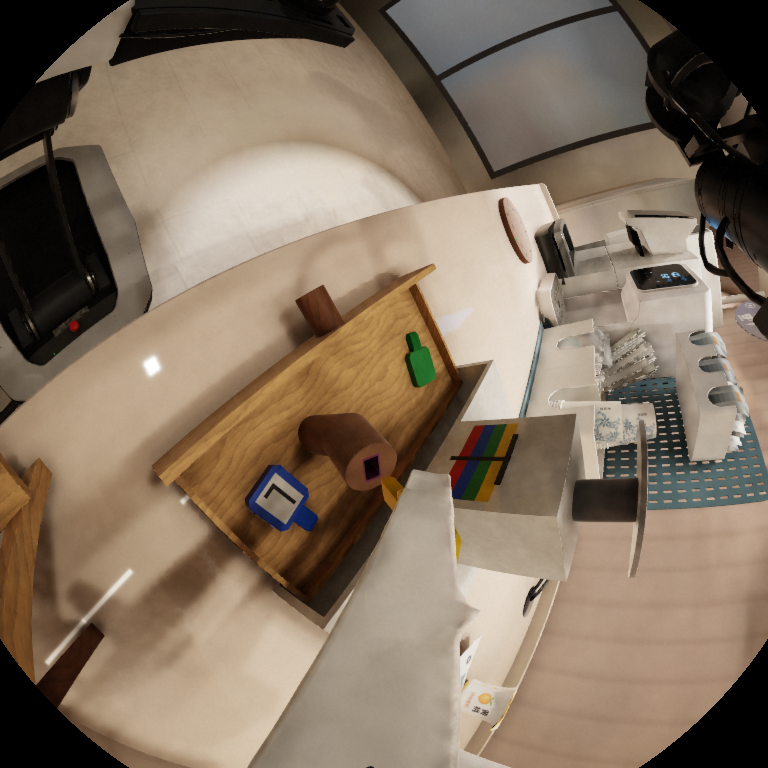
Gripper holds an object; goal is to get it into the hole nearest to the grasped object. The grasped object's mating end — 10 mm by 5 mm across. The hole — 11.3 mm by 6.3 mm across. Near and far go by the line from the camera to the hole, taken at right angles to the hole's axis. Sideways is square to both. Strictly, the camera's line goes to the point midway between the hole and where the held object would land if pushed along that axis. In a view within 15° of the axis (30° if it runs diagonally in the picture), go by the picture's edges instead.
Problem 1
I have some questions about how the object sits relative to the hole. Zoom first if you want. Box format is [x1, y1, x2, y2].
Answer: [320, 420, 430, 530]
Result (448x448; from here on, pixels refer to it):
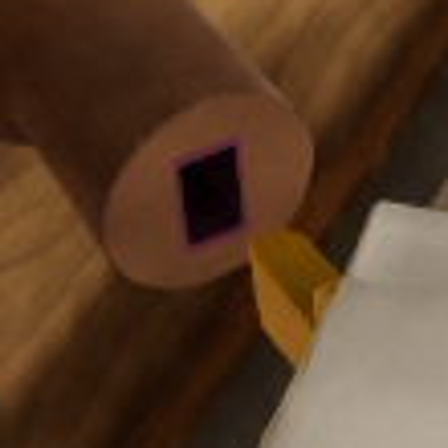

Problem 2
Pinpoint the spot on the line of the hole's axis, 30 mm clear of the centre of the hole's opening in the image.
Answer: (378, 396)

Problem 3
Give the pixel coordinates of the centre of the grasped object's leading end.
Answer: (266, 262)

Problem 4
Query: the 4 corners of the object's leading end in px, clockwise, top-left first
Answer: (241, 237), (281, 218), (289, 285), (251, 304)

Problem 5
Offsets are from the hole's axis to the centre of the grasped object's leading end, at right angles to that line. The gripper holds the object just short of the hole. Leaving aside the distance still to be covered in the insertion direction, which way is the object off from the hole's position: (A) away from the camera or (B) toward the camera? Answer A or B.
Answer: B

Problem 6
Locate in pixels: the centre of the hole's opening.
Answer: (212, 196)

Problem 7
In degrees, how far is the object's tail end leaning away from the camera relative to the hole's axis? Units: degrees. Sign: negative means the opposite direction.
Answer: -1

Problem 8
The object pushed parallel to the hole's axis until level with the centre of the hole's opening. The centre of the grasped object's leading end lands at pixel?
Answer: (183, 161)

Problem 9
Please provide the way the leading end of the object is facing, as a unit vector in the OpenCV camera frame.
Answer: [-0.50, -0.39, 0.78]

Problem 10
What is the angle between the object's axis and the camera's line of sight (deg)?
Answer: 52 degrees

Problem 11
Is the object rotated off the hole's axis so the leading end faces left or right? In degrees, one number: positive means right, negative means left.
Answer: 0

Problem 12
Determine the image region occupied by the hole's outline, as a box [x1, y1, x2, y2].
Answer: [178, 144, 243, 247]

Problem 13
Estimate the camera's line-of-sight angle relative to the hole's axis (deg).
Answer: 49 degrees

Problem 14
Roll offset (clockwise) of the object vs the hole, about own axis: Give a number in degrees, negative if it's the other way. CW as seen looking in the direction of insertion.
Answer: -2

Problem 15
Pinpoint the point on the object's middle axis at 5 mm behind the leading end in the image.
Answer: (295, 297)

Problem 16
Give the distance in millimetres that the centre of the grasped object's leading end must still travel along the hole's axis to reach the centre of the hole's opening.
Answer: 15.9 mm

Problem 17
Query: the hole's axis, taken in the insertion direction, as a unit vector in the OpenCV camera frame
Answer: [-0.50, -0.40, 0.77]
